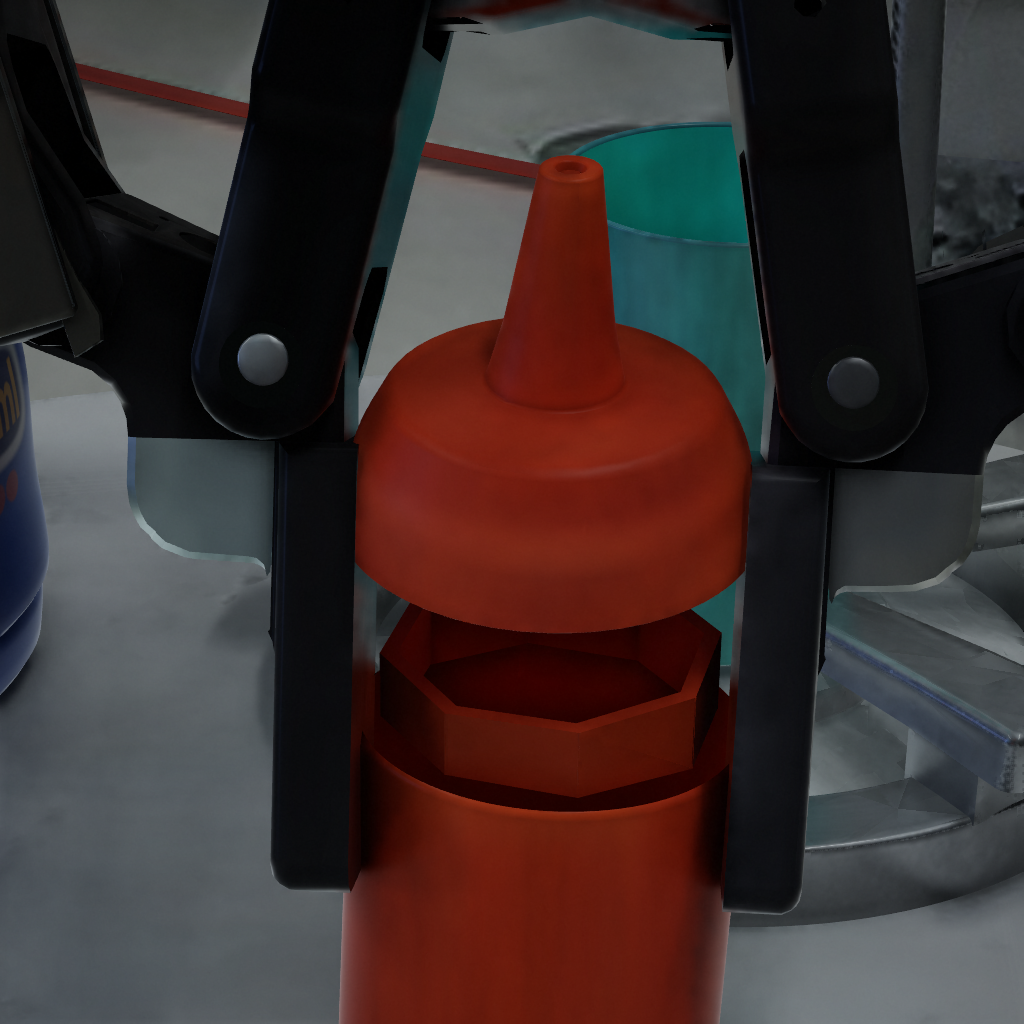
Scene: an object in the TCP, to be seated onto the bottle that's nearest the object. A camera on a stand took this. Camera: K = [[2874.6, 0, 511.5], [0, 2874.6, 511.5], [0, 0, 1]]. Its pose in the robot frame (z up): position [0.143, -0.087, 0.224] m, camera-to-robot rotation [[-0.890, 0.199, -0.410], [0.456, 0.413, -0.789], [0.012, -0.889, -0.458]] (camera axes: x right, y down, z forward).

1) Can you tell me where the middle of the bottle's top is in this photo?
(553, 642)

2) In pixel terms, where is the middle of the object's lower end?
(549, 523)

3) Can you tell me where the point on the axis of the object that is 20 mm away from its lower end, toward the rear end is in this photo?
(552, 311)

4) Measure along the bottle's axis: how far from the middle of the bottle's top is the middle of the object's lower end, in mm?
12 mm

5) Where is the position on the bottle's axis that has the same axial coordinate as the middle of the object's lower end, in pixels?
(555, 523)

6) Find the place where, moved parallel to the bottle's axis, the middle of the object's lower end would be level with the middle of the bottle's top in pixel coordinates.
(546, 643)

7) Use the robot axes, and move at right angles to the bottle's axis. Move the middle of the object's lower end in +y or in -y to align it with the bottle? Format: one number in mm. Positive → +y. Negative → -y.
0

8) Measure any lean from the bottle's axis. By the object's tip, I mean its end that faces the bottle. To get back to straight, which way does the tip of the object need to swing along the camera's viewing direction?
Toward the camera

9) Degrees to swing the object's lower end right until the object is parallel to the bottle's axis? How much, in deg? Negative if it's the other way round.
0

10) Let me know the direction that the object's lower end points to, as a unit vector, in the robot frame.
[-0.04, -0.06, -1.00]

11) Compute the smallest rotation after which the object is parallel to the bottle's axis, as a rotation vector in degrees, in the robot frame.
[3, -2, 0]

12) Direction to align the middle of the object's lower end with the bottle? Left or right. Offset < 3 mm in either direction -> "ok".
ok

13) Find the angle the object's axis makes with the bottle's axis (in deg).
4

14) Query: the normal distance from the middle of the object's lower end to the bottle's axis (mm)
1
